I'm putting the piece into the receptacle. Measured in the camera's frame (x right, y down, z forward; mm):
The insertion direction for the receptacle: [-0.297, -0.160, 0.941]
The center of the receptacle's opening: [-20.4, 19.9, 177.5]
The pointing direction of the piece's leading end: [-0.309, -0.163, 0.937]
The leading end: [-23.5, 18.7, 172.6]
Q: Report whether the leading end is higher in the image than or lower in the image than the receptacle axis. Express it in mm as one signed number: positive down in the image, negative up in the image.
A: -2.0
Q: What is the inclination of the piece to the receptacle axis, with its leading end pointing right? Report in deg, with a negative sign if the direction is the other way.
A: -0.7
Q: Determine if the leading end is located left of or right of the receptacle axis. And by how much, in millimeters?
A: 4.3 mm left
